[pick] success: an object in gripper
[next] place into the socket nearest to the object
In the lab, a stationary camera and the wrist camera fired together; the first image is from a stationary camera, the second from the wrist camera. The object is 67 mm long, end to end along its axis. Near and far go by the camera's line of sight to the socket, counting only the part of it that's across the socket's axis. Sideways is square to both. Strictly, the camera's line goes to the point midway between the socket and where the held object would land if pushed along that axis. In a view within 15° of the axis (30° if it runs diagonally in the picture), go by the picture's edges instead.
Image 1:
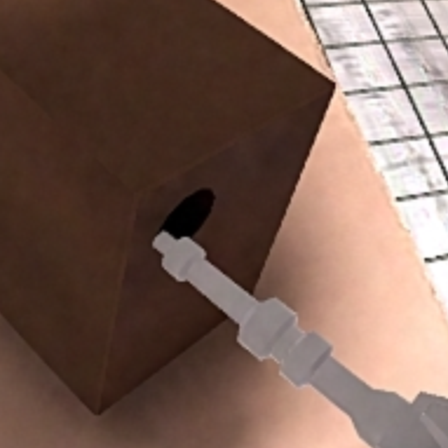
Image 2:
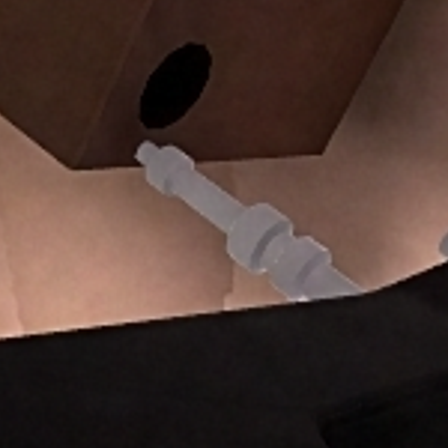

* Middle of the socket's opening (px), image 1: (185, 222)
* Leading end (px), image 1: (159, 238)
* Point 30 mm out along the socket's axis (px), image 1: (379, 385)
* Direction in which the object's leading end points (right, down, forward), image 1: [-0.76, -0.55, 0.35]
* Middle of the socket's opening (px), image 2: (175, 86)
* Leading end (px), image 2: (143, 150)
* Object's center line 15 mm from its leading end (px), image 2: (252, 232)
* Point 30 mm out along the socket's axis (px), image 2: (405, 255)
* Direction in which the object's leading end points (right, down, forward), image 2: [-0.74, -0.54, 0.40]
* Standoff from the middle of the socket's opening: 1.6 mm
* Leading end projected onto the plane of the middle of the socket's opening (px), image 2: (132, 142)
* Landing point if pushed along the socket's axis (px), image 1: (150, 230)
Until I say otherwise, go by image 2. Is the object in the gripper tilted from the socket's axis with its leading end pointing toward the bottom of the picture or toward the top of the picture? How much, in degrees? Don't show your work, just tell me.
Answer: 1° down
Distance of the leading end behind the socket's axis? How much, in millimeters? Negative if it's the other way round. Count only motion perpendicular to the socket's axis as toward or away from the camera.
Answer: -0.2
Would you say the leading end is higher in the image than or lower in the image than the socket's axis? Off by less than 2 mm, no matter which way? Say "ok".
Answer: Lower
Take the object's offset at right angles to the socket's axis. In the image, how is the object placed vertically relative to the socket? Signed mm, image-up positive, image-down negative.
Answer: -7.0 mm
